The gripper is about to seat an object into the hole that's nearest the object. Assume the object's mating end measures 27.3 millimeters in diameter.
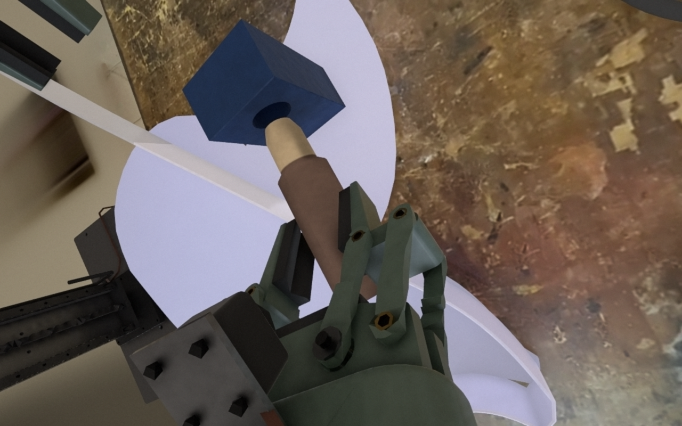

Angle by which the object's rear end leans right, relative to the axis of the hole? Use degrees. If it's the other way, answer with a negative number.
-1.1
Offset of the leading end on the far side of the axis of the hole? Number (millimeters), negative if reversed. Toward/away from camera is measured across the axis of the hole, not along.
-9.2
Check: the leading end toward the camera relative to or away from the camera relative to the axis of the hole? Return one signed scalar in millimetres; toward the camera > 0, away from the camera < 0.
9.2
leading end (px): (277, 125)
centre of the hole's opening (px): (272, 115)
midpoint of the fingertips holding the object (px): (327, 217)
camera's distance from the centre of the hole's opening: 22.2 cm
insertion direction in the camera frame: [-0.49, -0.87, 0.10]
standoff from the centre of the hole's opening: 11.7 mm
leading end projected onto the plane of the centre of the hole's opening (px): (268, 109)
